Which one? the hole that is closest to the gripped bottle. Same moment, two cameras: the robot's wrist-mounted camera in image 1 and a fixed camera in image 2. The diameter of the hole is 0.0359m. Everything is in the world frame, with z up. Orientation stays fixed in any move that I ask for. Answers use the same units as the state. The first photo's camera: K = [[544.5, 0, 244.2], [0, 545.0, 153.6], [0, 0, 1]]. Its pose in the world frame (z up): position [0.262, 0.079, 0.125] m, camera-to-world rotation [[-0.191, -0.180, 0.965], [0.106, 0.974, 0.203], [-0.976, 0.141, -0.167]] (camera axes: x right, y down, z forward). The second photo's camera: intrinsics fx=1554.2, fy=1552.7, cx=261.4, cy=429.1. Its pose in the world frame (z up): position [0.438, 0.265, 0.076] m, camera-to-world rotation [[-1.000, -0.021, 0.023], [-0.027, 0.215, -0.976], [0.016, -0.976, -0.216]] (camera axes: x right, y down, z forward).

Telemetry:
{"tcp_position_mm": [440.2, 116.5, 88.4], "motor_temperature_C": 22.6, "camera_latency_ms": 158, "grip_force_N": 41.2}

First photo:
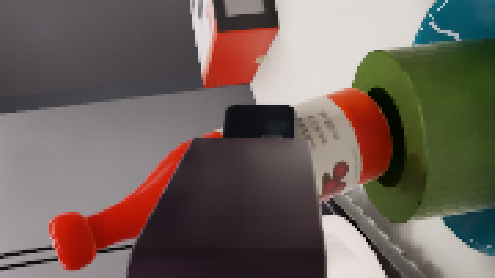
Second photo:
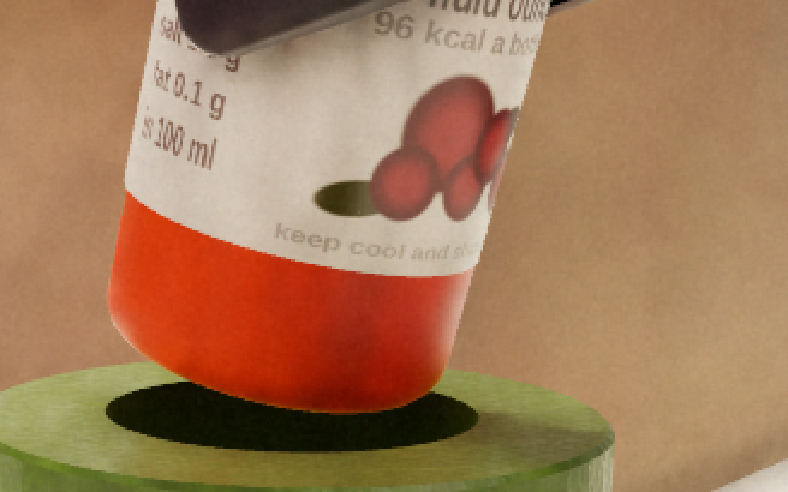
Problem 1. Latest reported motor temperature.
22.6 C

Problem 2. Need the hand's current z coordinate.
88.4
